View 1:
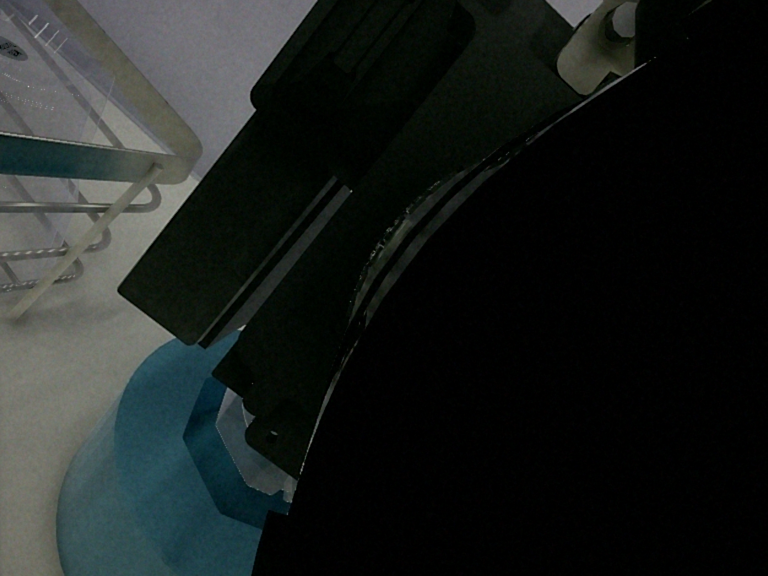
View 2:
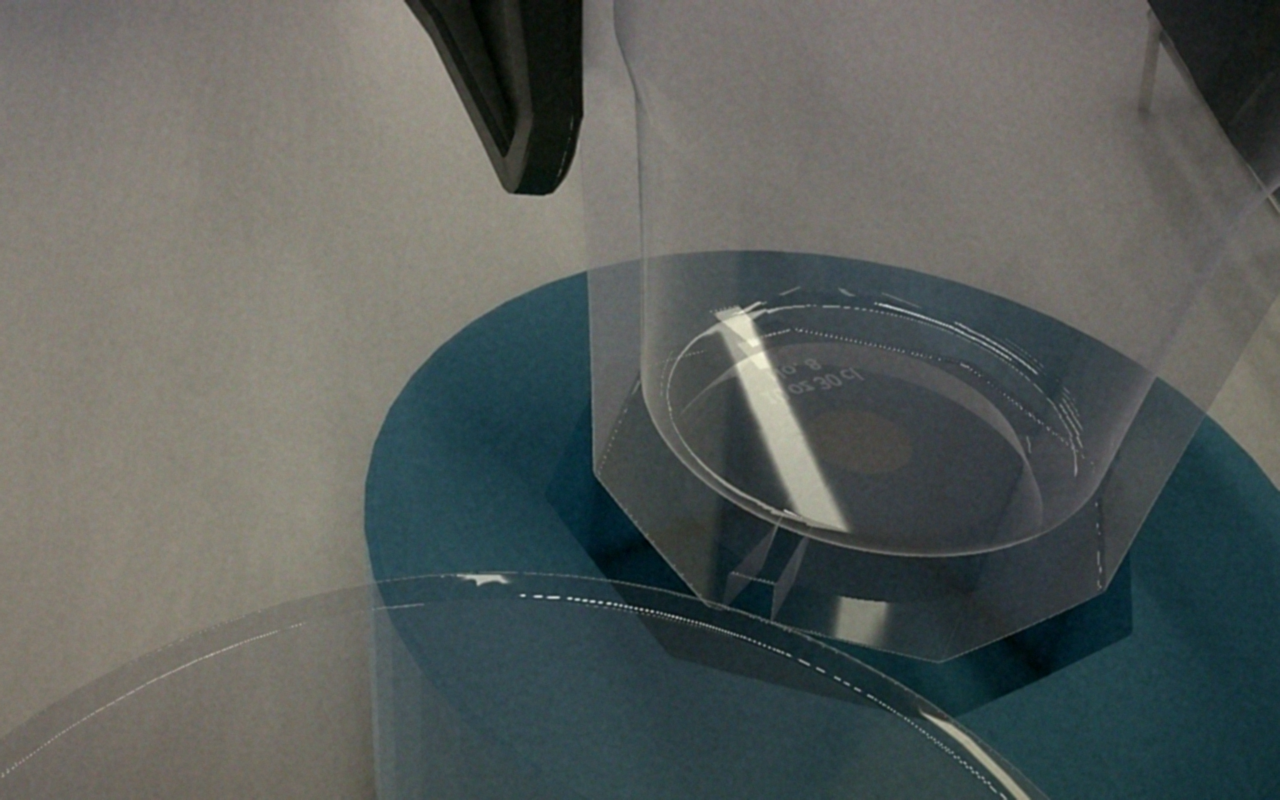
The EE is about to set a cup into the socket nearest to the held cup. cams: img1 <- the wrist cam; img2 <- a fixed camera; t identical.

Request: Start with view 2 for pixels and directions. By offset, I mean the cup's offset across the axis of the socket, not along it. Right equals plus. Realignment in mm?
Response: -1 mm
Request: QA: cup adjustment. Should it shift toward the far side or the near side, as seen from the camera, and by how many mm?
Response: Far side, 4 mm
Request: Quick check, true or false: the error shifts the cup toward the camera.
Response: True
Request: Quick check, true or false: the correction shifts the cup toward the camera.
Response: False
